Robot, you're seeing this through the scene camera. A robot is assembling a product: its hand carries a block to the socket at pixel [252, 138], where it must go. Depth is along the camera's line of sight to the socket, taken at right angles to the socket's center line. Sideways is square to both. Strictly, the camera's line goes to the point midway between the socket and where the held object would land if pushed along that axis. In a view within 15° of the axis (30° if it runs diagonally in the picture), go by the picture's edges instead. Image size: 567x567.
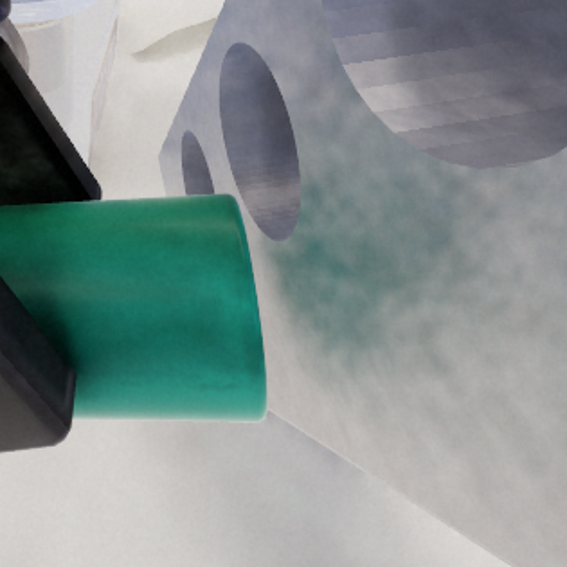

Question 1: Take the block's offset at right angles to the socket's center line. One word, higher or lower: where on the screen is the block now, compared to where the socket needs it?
lower
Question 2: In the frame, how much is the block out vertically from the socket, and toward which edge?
22.5 mm, toward the bottom edge
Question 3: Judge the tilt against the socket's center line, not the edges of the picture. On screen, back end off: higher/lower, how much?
Higher, 6°
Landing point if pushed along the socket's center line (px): (290, 289)
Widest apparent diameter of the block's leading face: 231 px
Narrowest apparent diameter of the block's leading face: 17 px
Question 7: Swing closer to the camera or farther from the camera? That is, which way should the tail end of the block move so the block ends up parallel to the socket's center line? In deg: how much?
11° closer
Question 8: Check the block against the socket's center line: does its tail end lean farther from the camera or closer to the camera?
Farther
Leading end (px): (248, 297)
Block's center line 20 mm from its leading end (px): (114, 300)
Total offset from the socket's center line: 22.6 mm
